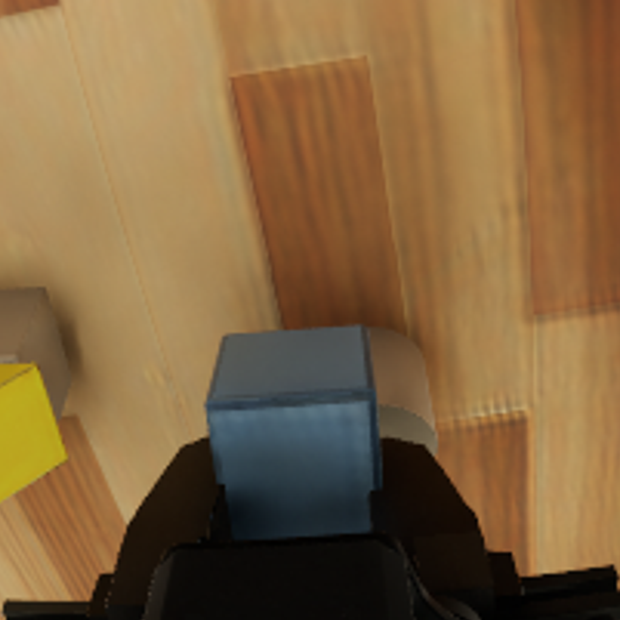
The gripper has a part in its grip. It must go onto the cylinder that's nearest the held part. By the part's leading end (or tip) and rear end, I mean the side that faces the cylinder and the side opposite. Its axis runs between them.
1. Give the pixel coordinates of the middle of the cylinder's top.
(375, 451)
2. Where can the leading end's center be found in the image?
(308, 462)
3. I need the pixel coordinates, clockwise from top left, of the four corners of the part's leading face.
(220, 331), (368, 321), (384, 573), (256, 581)
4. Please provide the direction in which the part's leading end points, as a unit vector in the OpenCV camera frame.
[-0.03, -0.30, 0.95]
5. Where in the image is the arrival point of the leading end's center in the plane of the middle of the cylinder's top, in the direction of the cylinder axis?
(307, 406)
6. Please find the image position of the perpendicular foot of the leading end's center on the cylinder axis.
(380, 508)
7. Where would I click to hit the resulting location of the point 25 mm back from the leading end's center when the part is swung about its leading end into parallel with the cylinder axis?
(308, 558)
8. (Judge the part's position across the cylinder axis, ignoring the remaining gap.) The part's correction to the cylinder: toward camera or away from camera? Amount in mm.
Away from camera, 15.0 mm.
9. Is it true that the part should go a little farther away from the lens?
Yes
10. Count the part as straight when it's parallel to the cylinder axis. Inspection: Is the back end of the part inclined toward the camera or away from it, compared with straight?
The back end is inclined 13° toward the camera.
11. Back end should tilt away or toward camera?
away
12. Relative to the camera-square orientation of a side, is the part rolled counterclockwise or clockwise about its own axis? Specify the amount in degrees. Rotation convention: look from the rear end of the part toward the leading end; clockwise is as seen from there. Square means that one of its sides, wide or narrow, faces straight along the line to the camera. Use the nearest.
counterclockwise, 6°
